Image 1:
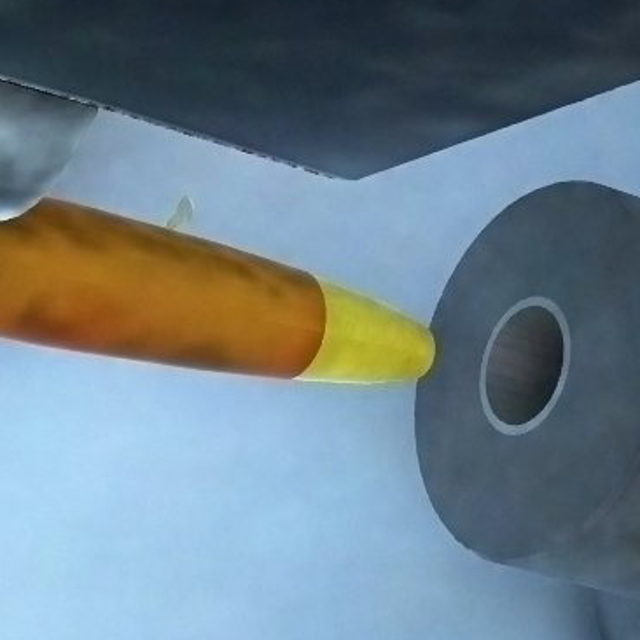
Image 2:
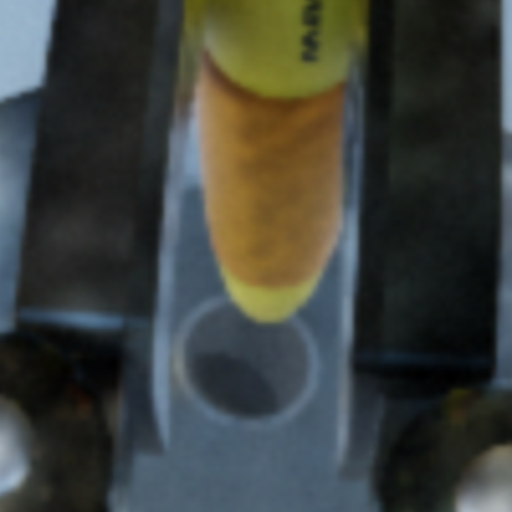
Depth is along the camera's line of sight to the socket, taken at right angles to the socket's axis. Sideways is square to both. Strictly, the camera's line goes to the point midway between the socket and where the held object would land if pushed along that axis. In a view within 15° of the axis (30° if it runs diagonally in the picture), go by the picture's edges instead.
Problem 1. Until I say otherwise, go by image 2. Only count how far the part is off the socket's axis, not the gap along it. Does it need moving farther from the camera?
No.
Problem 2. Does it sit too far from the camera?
Yes.
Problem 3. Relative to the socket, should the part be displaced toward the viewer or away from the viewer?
Toward the viewer
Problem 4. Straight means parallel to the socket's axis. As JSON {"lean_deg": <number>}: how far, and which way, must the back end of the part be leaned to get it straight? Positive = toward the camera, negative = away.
{"lean_deg": -8}
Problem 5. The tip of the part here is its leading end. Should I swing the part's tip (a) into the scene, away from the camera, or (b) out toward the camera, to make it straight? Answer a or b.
b
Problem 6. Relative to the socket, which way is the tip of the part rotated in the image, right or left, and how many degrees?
Right, 9 degrees
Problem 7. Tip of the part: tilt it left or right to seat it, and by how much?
Left by 9°
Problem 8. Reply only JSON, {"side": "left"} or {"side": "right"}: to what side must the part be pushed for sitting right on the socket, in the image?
{"side": "right"}
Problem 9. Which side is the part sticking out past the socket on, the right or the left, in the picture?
left
